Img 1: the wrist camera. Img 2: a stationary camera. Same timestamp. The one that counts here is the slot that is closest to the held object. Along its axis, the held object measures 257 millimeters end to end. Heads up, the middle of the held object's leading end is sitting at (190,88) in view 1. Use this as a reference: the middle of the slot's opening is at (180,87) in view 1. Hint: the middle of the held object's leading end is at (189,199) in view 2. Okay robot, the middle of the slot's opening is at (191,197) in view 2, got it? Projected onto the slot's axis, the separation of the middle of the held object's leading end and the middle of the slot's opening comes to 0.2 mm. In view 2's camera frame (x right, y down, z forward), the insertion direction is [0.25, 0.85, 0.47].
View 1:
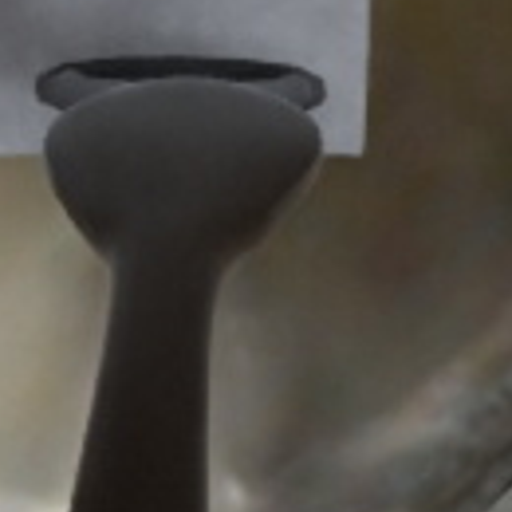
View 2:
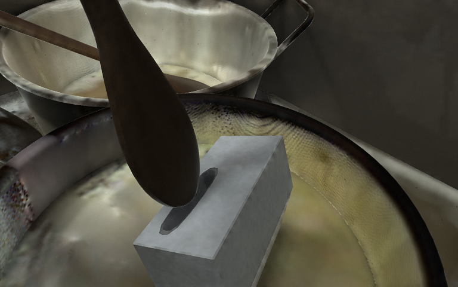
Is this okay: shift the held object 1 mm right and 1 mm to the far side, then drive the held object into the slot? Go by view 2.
Not yet. Swing the held object's back end 3 degrees right and 4 degrees to the near side, pivoting on its leading end. Then make that move, and guide it straight in.
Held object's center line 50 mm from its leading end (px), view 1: (180,195)
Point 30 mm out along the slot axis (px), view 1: (176,128)
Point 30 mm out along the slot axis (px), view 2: (168,137)
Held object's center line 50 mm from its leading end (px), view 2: (139,92)
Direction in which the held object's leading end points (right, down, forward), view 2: [0.32, 0.85, 0.41]
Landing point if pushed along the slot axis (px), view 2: (189,199)
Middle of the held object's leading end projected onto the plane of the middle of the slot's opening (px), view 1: (190,88)
